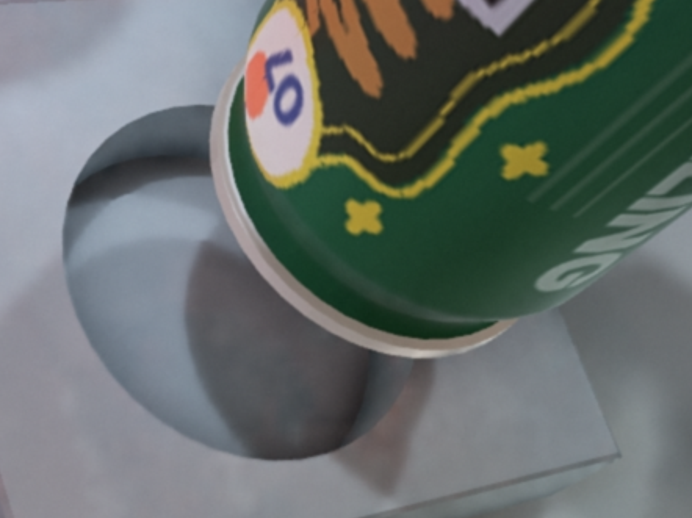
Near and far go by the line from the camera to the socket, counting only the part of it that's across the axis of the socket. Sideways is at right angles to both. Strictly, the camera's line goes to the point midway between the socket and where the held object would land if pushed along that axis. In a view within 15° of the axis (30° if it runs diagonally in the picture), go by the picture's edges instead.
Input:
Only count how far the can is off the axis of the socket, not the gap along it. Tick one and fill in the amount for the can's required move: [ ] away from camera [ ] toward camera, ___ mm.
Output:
Toward camera, 13 mm
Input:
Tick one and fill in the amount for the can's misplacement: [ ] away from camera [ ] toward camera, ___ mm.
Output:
Away from camera, 13 mm
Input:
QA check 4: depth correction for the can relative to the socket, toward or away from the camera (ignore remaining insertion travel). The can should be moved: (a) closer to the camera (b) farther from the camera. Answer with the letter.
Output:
a
